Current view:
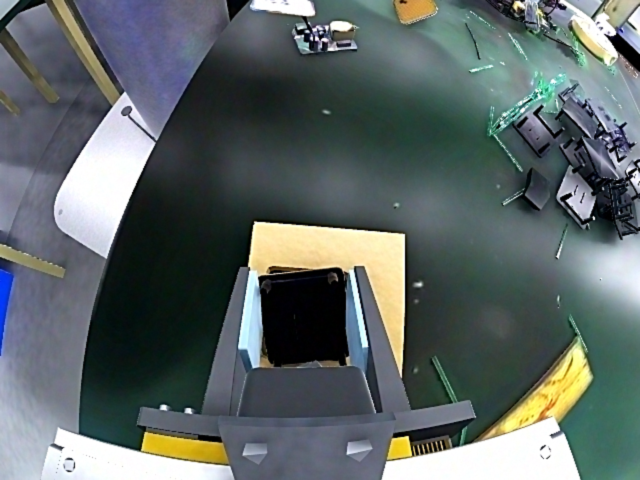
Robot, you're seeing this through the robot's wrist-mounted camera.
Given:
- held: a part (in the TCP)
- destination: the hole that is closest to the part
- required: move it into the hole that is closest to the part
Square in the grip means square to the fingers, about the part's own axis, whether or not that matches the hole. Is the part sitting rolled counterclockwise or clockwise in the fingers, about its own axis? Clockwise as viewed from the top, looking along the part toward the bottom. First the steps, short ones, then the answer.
Across its bottom, its midline runs from (261, 321) to (347, 312)
Square in the fingers, that would run from (261, 317) to (347, 316)
So it's rolled about 6° counterclockwise
So: counterclockwise
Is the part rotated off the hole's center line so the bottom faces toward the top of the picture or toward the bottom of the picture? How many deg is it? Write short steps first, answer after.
Bottom at (304, 317)
10 mm back along its center line: (304, 324)
If it were straight, that would be at (304, 316)
The difference has a component of 8.2 px toward the bottom of the picture
At about 2.32 px/mm, that's 8.2 / 2.32 = 3.5 mm
Its top leans asin(3.5 / 10) = 20° that way, so its bottom points toward the top of the picture
So: 20 deg up
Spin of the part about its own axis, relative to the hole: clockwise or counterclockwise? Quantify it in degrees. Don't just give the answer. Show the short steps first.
Across its bottom, its midline runs from (261, 321) to (347, 312)
Matched to the hole, that would run from (261, 313) to (347, 320)
So it's rolled about 11° counterclockwise
So: 11 deg counterclockwise
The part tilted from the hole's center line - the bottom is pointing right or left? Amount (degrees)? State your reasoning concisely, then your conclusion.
Bottom at (304, 317)
10 mm back along its center line: (304, 324)
If it were straight, that would be at (304, 316)
The difference has a component of 0.4 px left
At about 2.34 px/mm, that's 0.4 / 2.34 = 0.2 mm
Its top leans asin(0.2 / 10) = 1° that way, so its bottom points right
So: 1 deg right
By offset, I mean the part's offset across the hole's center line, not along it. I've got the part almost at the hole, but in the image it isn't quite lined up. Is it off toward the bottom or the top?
bottom
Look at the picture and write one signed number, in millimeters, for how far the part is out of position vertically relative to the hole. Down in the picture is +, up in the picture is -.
+1.8 mm
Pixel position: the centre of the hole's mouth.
(305, 314)
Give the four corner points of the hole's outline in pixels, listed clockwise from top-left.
(266, 264), (350, 271), (345, 364), (258, 357)
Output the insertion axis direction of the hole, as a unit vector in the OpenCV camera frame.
[-0.06, 0.29, 0.96]
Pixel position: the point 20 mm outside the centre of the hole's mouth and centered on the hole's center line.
(305, 312)
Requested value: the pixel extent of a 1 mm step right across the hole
2.0
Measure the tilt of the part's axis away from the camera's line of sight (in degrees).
18
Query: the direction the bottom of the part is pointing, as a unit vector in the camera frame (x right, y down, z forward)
[-0.04, -0.07, 1.00]
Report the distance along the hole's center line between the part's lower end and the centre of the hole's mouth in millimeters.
Unclear from nearly end-on: about 7 to 23 mm. A look from the side would settle it.
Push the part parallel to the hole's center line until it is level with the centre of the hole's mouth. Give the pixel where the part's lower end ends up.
(304, 318)
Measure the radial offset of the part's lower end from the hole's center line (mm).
1.9
